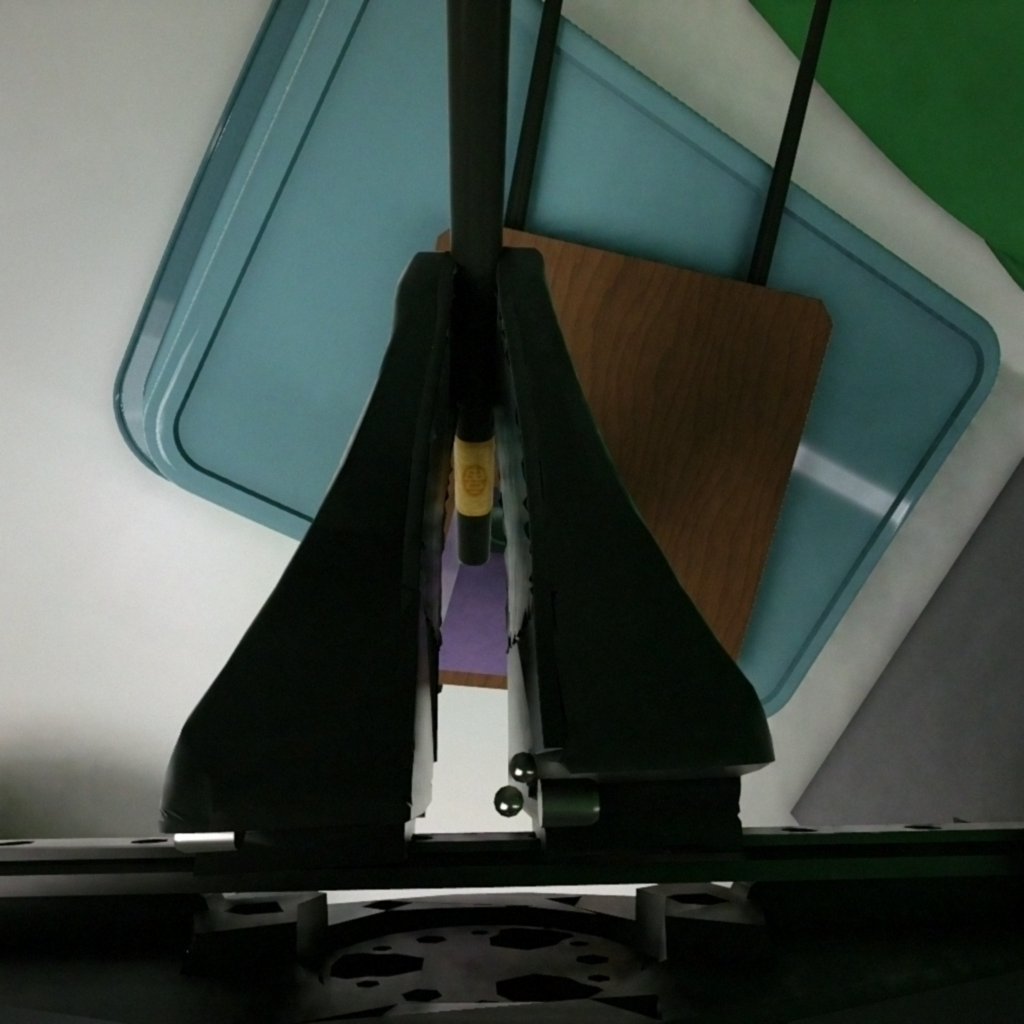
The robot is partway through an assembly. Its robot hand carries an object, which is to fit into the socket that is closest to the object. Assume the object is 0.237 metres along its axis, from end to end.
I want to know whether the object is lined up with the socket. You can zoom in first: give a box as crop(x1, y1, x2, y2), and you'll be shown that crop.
crop(350, 440, 600, 690)
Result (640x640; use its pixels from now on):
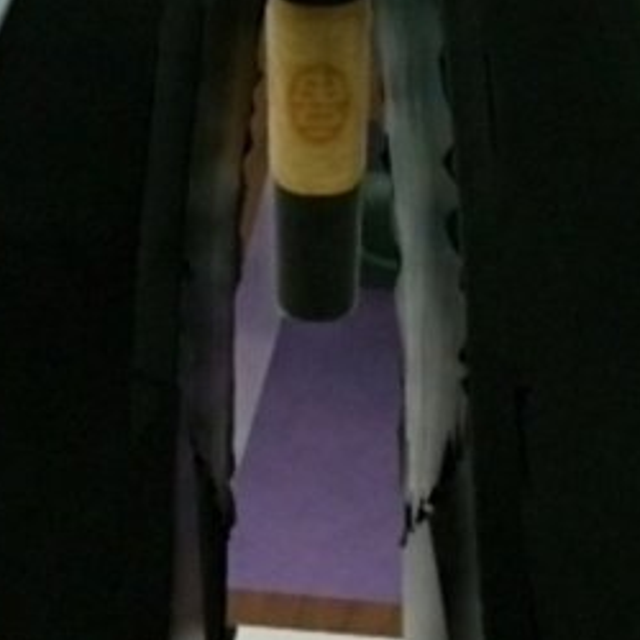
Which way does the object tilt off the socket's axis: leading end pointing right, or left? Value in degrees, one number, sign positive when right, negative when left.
+9
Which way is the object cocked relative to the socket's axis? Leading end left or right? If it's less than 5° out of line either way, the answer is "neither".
Right
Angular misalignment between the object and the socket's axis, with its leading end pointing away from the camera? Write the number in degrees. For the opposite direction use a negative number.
+13
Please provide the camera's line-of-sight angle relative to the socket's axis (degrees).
50°
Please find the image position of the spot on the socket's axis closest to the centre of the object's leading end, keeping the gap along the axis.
(413, 199)
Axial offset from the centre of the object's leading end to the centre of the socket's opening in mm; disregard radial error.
2.7 mm
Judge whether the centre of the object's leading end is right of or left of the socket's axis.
Left
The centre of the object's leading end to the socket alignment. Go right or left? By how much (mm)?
Right, 5.3 mm
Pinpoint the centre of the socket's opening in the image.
(405, 221)
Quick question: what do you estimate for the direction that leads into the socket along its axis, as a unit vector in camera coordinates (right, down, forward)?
[-0.24, 0.74, 0.63]
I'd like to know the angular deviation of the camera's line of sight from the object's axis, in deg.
35°
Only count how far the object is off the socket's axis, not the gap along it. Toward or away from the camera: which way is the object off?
Toward the camera
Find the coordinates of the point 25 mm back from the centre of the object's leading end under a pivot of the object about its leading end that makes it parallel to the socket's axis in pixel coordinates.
(389, 53)
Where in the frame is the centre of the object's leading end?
(316, 293)
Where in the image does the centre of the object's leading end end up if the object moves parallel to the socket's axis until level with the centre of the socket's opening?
(309, 316)
